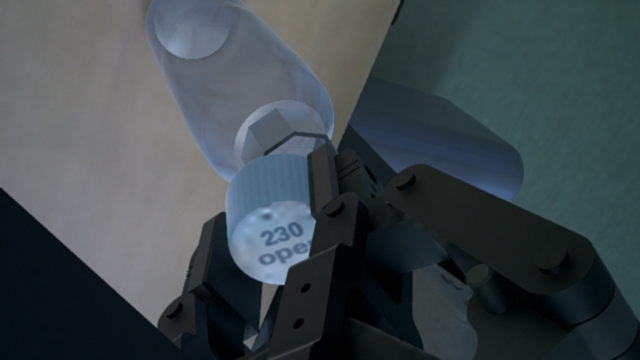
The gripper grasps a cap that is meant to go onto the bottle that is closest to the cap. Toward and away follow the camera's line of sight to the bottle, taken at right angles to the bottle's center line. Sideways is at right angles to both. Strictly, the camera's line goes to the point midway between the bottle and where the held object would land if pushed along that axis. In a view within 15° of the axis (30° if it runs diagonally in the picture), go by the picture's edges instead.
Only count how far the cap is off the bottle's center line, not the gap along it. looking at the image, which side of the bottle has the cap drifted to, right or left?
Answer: left

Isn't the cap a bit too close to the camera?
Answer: No

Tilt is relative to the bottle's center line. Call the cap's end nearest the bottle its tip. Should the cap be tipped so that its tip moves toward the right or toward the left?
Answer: Its tip should move toward the left.

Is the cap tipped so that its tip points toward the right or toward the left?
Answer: Its tip points toward the right.
